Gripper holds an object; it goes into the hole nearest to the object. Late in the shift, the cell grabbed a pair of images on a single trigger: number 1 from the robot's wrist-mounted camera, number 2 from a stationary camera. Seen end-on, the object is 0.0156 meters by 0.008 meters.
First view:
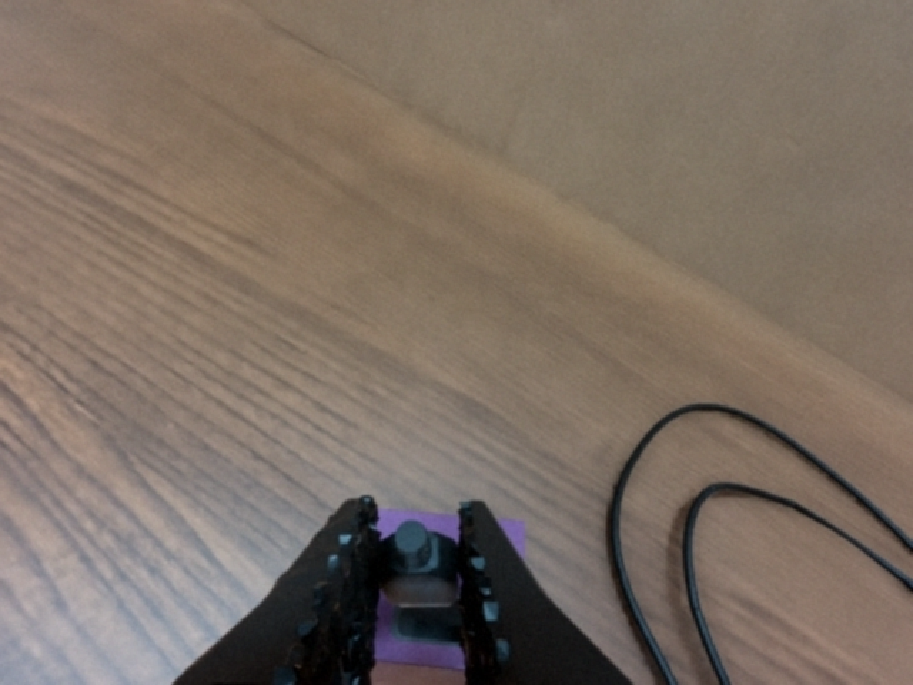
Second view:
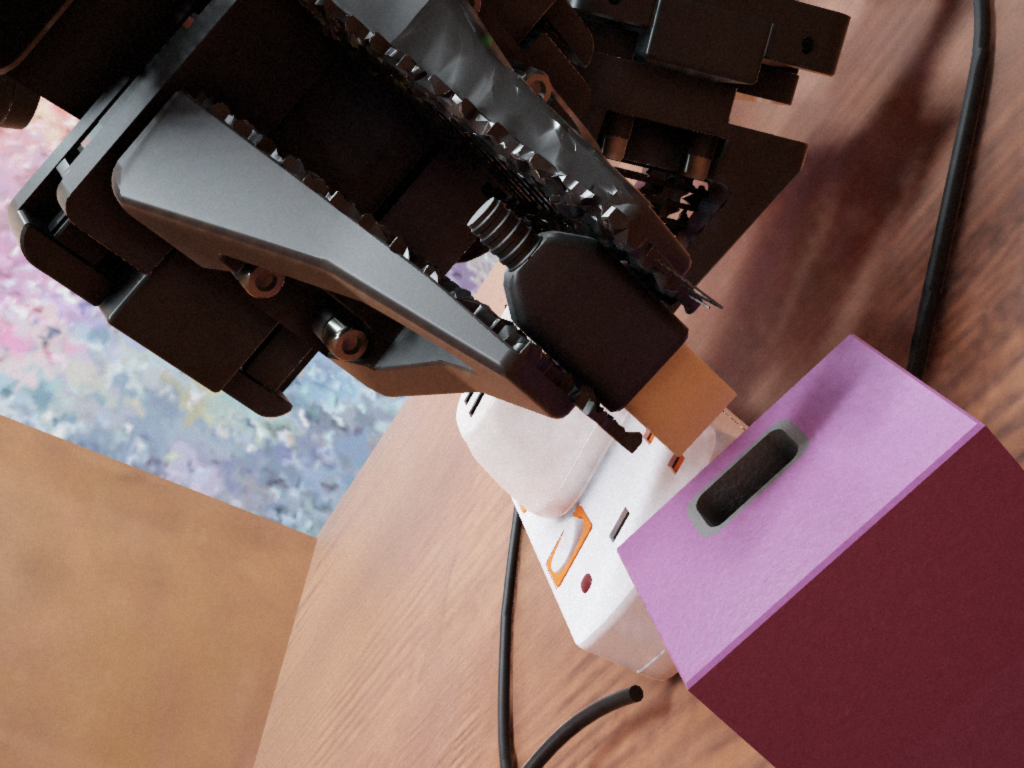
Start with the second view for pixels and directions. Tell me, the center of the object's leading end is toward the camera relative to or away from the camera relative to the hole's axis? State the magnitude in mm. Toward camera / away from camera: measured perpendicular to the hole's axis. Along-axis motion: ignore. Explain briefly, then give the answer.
The second view: leading end at (702, 422), hole at (745, 477)
The first view: leading end at (425, 595), hole at (433, 617)
Let g be the gap along the axis, d the offset away from the second view's camera, and s the offset to the right in the second view
s ≈ 1.1 mm
In the second view it looks 9.6 mm out along the axis: 0.85 g + 0.52 d = 9.6
In the first view it looks 4.7 mm out along the axis: 0.26 g - 0.9 d + 0.34 s = 4.7
Solving: g = 12.1 mm, d = -1.3 mm
So: toward, 1.3 mm

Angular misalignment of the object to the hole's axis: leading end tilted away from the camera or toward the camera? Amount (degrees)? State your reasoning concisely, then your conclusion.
If it were straight, the object would be seen about 62° from end-on
It's seen about 67° from end-on
Its back end leans 67 - 62 = 5° away from the camera, so its leading end points toward the camera
So: toward, 5 deg

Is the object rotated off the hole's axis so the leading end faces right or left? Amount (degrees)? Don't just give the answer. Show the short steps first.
Leading end at (702, 422)
30 mm back along its center line: (552, 279)
If it were straight, that would be at (561, 278)
The difference has a component of 7.1 px left
At about 7.56 px/mm, that's 7.1 / 7.56 = 0.9 mm
Its back end leans asin(0.9 / 30) = 2° that way, so its leading end points right
So: right, 2 deg

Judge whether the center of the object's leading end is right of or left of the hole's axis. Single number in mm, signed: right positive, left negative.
+1.1

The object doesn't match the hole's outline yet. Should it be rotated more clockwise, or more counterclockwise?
It should be rotated more clockwise.

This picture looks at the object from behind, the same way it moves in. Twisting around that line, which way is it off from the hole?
Counterclockwise.
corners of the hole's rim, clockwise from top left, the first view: (403, 592), (469, 599), (465, 643), (396, 635)
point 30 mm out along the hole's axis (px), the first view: (423, 575)
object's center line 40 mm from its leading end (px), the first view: (411, 542)
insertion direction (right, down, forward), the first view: [0.03, 0.71, 0.70]
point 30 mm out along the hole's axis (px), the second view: (611, 341)
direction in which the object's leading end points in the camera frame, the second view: [0.71, 0.65, 0.27]
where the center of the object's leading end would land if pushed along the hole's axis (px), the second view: (755, 475)
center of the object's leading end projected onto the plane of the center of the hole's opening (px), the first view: (429, 611)
